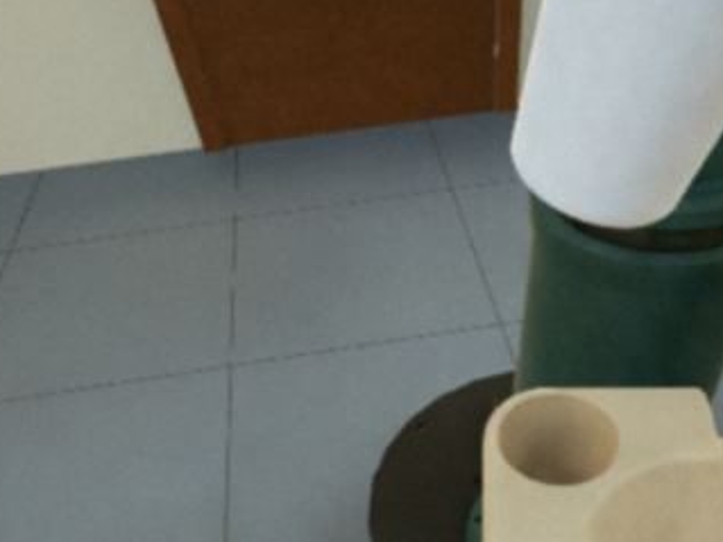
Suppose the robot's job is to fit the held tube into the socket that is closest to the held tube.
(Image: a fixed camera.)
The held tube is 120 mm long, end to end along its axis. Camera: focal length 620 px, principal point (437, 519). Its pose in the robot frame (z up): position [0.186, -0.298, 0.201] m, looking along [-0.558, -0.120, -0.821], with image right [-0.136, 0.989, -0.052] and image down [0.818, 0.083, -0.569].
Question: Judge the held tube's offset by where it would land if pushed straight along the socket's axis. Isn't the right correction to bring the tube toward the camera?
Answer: No
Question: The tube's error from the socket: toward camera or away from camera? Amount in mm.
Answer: Toward camera, 2 mm.
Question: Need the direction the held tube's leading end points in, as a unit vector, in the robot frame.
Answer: [-0.09, -0.24, -0.97]
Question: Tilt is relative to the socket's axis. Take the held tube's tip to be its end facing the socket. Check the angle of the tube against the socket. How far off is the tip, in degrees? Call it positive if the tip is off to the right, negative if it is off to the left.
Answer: -14.1°
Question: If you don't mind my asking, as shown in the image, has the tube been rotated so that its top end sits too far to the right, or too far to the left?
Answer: Its top end sits 14.1° too far to the right.
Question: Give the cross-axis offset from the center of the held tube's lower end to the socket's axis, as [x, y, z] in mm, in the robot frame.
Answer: [-1.5, 0.7, 0.0]
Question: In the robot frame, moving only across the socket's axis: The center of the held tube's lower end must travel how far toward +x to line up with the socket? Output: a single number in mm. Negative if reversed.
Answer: -2
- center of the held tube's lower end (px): (594, 170)
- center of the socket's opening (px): (557, 437)
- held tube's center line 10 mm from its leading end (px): (648, 38)
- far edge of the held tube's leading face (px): (603, 124)
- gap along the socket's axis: 36 mm
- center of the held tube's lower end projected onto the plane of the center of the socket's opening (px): (552, 446)
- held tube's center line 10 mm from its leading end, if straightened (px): (615, 29)
